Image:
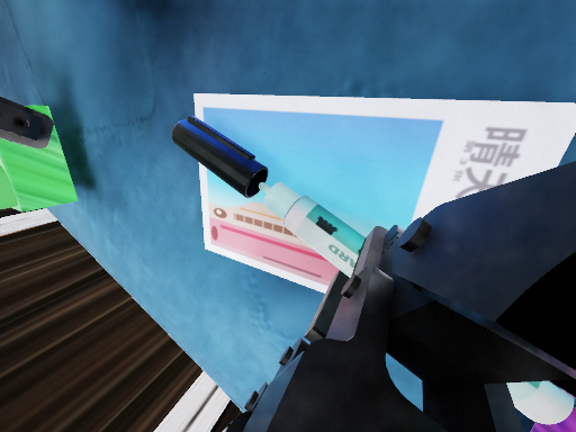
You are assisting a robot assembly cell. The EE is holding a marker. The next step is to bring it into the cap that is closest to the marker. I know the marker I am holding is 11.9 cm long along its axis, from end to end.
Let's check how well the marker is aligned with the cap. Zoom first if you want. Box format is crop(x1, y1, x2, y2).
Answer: crop(230, 140, 350, 260)
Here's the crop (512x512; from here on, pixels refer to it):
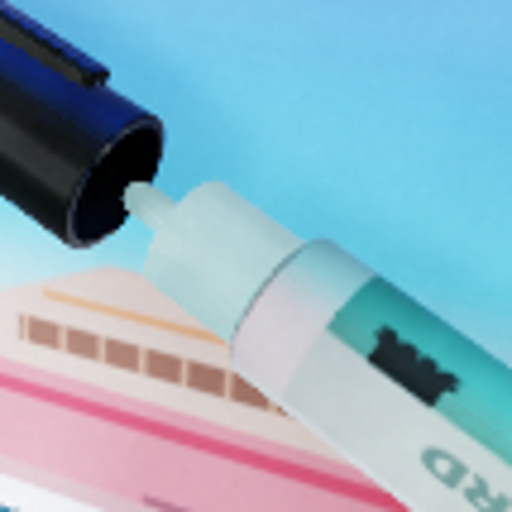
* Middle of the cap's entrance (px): (117, 185)
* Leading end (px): (127, 189)
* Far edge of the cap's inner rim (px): (138, 199)
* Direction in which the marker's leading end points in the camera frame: [-0.77, -0.59, 0.25]
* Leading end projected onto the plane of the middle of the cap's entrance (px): (119, 183)

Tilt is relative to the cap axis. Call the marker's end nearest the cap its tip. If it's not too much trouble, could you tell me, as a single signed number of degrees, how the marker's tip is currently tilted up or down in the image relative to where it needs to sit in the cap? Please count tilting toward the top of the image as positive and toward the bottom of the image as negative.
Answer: +2°

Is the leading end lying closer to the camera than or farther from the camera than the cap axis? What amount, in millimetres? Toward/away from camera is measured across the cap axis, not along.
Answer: 0 mm
